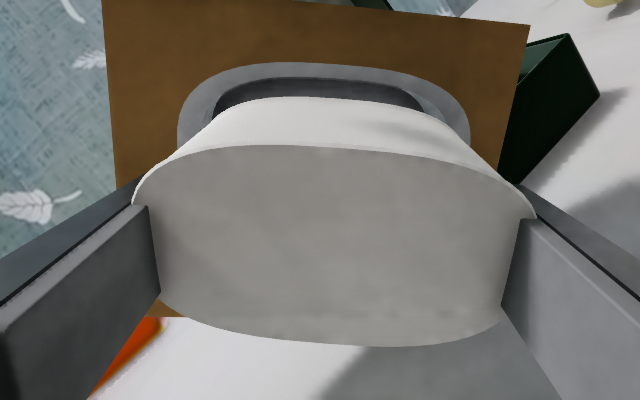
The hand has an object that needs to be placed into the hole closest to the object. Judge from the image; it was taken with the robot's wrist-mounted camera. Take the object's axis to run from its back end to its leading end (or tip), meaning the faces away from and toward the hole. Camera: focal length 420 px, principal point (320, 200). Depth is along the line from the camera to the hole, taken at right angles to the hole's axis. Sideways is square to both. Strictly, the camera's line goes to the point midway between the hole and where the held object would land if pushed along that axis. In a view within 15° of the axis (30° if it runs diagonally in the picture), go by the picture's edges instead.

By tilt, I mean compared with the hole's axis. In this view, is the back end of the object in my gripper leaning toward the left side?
Yes

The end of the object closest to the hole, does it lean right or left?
It leans right.
